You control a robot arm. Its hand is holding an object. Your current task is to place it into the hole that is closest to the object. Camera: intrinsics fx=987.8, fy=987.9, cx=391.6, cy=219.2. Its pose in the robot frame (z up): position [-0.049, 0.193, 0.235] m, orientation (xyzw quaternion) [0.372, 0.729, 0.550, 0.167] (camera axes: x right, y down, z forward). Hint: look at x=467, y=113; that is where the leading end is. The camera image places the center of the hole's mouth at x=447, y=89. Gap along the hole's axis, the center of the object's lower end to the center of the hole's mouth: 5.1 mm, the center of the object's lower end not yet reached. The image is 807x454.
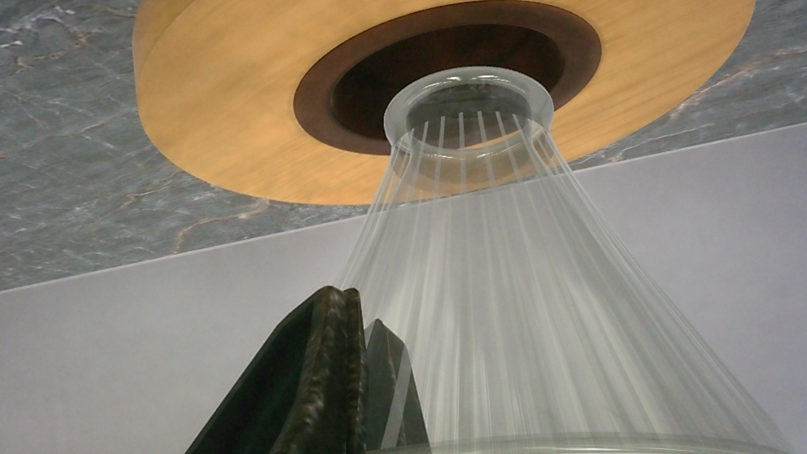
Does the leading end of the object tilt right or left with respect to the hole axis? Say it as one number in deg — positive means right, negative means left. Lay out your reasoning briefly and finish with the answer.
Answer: Leading end at x=467, y=113
50 mm back along its center line: x=489, y=352
If it were straight, that would be at x=520, y=358
The difference has a component of 28.7 px left
At about 5.61 px/mm, that's 28.7 / 5.61 = 5.1 mm
Its rear end leans asin(5.1 / 50) = 6° that way, so its leading end points right
Answer: 6

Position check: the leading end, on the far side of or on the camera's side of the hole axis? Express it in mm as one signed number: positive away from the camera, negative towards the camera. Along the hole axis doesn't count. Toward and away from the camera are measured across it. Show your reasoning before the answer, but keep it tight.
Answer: Leading end at x=467, y=113, hole at x=447, y=89
Gap along the axis ≈ 5.1 mm
Pushed straight in, it lands at x=463, y=91
Its miss has a component of 5.1 px away from the camera
Scale that way ≈ 2.24 px/mm
Offset = 5.1 / 2.24 = 2.3 mm
Answer: 2.3

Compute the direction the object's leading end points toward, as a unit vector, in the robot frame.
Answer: [0.01, 0.17, -0.98]

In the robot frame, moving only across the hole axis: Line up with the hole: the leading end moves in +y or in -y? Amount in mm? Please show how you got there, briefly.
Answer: Move right ≈ -2.9 mm, along [-0.78, 0.62, 0.00]
Move away from the camera ≈ -2.3 mm, along [0.62, 0.78, 0.00]
y: -2.9 × 0.62 + -2.3 × 0.78 = -3.6 mm
Answer: 3.6 mm -y

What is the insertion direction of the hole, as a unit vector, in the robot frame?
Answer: [0.00, 0.00, -1.00]

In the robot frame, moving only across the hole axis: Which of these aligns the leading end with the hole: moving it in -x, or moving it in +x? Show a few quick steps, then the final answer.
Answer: Move right ≈ -2.9 mm, along [-0.78, 0.62, 0.00]
Move away from the camera ≈ -2.3 mm, along [0.62, 0.78, 0.00]
x: -2.9 × -0.78 + -2.3 × 0.62 = 0.8 mm
Answer: +x

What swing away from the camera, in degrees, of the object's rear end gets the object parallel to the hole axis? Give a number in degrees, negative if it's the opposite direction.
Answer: 8

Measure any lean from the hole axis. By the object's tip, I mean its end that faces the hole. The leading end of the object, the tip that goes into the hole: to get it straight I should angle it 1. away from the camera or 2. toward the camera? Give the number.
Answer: 2

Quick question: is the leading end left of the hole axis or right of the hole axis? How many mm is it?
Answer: 2.9 mm right

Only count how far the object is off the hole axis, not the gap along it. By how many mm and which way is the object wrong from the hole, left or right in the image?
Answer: 2.9 mm right
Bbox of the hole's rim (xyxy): [331, 25, 563, 141]
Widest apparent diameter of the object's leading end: 170 px
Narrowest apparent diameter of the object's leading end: 92 px
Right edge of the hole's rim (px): x=564, y=63
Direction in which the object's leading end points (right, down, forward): [-0.04, -0.89, 0.46]
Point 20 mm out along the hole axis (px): x=467, y=181
